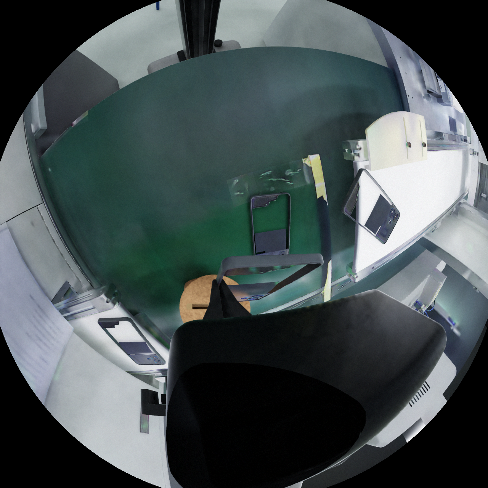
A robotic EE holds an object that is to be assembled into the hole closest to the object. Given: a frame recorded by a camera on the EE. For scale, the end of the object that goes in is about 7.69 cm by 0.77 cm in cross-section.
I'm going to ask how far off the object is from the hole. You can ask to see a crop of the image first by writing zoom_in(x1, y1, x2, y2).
zoom_in(160, 180, 340, 360)
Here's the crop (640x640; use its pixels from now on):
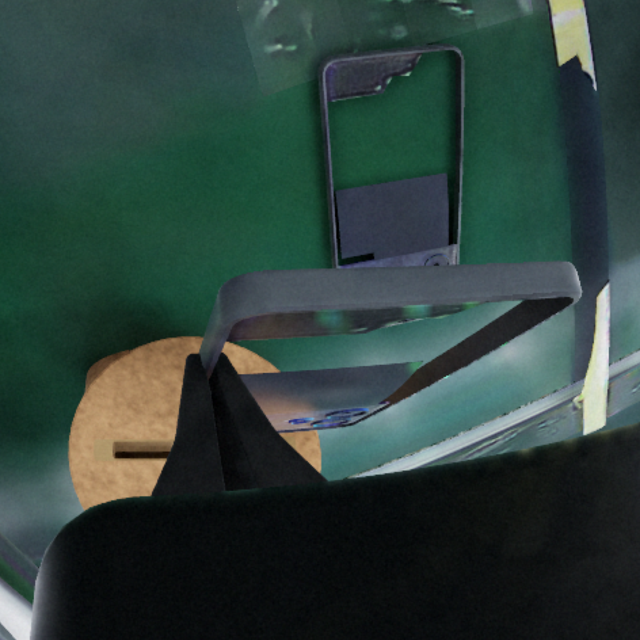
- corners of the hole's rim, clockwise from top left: (112, 441), (277, 438), (279, 455), (112, 458)
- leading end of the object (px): (267, 426)
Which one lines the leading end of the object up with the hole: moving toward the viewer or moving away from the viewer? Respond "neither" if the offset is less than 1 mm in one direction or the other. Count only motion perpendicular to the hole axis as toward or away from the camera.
toward
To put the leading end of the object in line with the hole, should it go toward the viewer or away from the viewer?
toward
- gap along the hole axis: 32.9 mm
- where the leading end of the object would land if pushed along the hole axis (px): (255, 447)
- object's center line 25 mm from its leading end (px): (278, 415)
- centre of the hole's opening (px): (196, 449)
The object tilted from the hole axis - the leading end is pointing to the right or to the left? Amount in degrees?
left, 4°
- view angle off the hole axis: 16°
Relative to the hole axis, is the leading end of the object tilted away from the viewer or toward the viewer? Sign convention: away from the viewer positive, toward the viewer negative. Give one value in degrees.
8
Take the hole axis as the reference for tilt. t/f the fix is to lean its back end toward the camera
false
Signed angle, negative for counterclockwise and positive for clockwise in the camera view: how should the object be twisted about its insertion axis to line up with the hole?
2°
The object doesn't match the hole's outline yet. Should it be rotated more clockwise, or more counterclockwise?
It should be rotated more clockwise.
